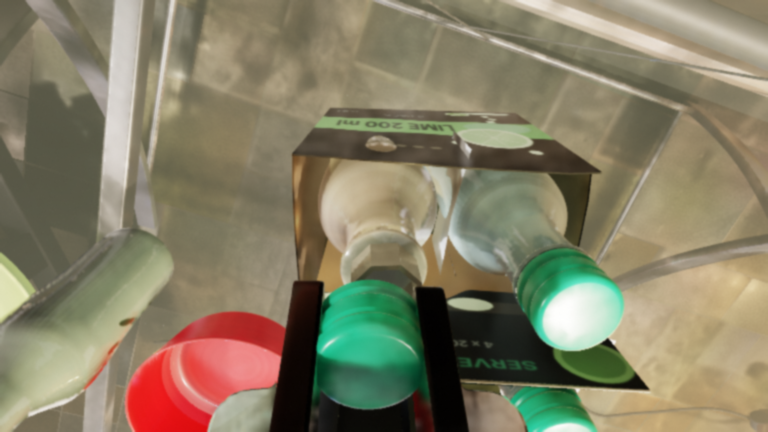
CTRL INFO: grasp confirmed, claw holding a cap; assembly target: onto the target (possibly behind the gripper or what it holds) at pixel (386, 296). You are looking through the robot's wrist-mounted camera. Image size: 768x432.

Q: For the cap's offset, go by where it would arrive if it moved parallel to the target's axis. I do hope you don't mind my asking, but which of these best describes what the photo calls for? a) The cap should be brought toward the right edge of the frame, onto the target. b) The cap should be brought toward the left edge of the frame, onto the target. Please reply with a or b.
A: a

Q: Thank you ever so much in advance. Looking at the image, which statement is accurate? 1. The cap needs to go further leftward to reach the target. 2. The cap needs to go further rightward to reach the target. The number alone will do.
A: 2

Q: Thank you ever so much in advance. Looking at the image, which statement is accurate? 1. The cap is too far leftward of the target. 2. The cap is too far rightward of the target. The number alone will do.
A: 1

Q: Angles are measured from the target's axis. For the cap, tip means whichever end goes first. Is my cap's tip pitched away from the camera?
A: No.

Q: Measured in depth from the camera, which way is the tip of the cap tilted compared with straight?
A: Toward the camera
